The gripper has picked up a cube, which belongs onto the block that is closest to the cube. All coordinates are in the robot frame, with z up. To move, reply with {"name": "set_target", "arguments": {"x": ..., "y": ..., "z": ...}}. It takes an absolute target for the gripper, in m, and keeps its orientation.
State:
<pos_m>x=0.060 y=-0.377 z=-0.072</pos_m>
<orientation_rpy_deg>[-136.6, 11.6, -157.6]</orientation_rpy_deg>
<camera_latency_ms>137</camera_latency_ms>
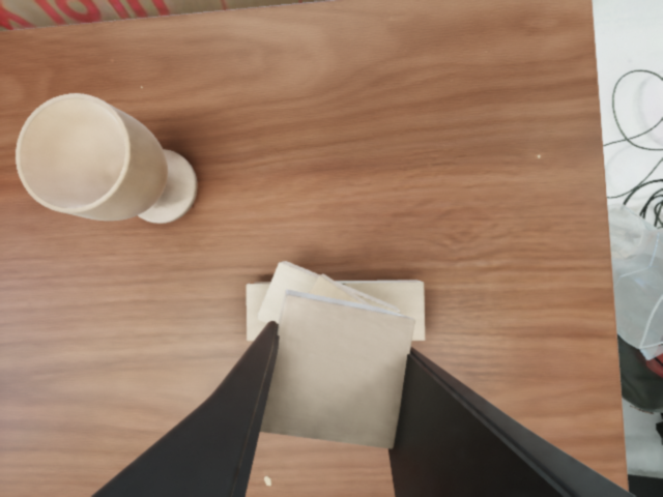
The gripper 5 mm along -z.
{"name": "set_target", "arguments": {"x": 0.060, "y": -0.377, "z": -0.077}}
